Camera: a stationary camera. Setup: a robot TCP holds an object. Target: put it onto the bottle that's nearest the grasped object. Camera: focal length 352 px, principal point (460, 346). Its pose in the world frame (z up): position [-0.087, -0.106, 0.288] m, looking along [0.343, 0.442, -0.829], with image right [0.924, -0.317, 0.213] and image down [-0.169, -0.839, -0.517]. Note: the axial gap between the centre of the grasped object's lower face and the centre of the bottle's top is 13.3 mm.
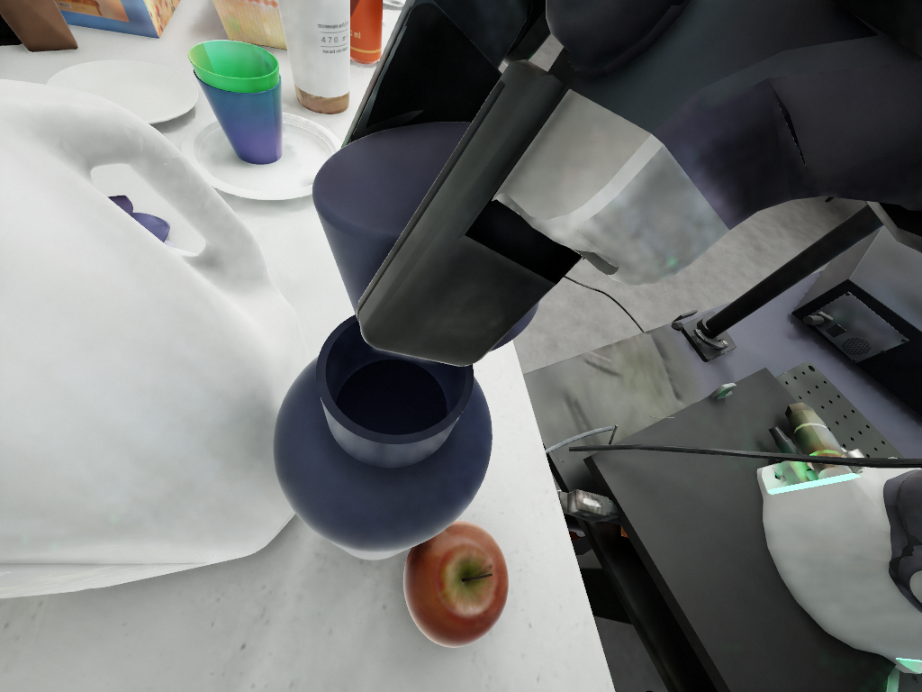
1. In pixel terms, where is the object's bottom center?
(446, 288)

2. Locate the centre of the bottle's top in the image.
(398, 367)

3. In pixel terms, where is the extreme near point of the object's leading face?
(431, 363)

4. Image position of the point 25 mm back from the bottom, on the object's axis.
(438, 181)

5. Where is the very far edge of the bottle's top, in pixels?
(413, 307)

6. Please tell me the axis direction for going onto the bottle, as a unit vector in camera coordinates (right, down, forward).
[-0.21, 0.52, 0.83]

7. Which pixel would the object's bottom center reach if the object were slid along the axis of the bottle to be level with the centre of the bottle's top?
(437, 321)

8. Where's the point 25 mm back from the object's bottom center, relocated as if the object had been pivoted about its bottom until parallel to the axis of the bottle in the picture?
(473, 193)

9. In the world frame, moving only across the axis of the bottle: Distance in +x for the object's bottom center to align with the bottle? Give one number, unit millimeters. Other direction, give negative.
-13.0

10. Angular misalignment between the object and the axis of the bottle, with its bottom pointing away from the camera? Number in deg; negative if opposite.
-5.0

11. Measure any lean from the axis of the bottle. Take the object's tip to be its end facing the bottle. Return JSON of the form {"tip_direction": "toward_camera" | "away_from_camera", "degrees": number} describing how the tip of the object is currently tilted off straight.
{"tip_direction": "toward_camera", "degrees": 5.0}

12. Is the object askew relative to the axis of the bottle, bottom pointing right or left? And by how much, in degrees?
right, 14.4 degrees

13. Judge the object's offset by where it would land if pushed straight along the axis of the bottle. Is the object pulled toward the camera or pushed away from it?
pushed

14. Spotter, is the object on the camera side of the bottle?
No

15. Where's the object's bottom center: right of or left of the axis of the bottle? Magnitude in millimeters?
right, 7.0 mm

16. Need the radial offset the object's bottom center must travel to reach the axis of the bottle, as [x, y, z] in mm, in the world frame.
[-13.0, -10.9, 0.0]

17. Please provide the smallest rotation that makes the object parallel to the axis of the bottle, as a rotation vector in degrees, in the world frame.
[11, 11, 0]

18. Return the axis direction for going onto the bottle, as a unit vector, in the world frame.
[0.00, 0.00, -1.00]
